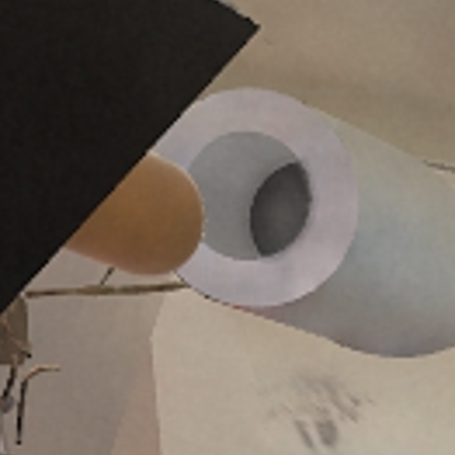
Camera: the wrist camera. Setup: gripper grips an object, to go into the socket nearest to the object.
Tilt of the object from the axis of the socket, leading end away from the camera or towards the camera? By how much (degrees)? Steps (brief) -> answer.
If it were straight, the object would be seen about 32° from end-on
It's seen about 34° from end-on
Its tail end leans 34 - 32 = 2° away from the camera, so its leading end points towards the camera
Final answer: towards, 2°
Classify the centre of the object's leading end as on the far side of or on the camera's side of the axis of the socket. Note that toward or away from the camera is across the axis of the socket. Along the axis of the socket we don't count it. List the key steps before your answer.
Leading end at [156, 220], socket at [244, 194]
Gap along the axis ≈ 33.5 mm
Pushed straight in, it lands at [251, 255]
Its miss has a component of 24.7 px towards the camera
Scale that way ≈ 5.07 px/mm
Offset = 24.7 / 5.07 = 4.9 mm
Final answer: camera's side
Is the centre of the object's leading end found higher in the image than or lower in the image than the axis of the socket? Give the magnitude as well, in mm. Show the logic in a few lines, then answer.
Leading end at [156, 220], socket at [244, 194]
Gap along the axis ≈ 33.5 mm
Pushed straight in, it lands at [251, 255]
Its miss has a component of 54.3 px down in the image
Scale that way ≈ 4.99 px/mm
Offset = 54.3 / 4.99 = 10.9 mm
Final answer: lower, 10.9 mm
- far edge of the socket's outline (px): [185, 173]
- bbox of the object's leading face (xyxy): [106, 166, 209, 277]
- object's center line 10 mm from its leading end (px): [124, 206]
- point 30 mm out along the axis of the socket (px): [162, 161]
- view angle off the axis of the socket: 29°
